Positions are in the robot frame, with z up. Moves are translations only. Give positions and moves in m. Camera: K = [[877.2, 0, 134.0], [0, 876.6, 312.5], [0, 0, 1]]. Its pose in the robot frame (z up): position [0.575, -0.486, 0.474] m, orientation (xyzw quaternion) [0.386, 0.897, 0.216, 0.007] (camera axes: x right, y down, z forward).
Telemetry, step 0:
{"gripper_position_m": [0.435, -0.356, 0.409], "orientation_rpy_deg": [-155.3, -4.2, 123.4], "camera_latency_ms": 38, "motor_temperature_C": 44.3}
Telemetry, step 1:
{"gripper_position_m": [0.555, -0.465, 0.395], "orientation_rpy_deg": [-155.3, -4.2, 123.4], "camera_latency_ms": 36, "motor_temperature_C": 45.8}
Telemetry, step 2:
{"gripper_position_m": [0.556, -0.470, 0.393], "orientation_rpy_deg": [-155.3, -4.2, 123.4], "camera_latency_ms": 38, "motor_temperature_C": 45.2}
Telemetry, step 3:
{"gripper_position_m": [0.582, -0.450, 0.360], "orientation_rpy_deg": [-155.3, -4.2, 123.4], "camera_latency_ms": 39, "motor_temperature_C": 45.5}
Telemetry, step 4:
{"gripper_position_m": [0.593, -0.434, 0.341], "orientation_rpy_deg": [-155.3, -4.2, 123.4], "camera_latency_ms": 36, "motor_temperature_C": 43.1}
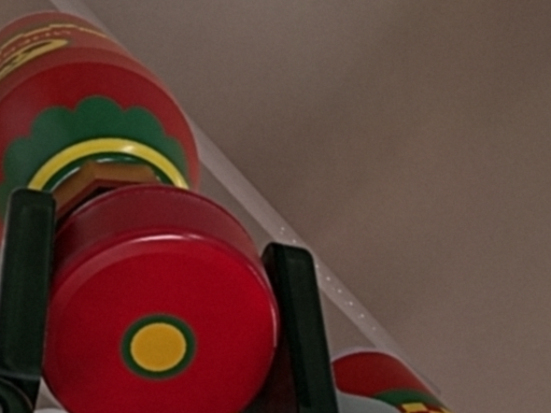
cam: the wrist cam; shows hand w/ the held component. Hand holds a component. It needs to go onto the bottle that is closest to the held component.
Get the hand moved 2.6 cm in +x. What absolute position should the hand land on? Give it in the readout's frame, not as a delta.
[0.619, -0.434, 0.341]
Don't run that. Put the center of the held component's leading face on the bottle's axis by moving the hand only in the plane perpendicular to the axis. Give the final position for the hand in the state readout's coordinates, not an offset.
[0.596, -0.434, 0.341]
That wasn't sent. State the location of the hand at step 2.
[0.556, -0.470, 0.393]
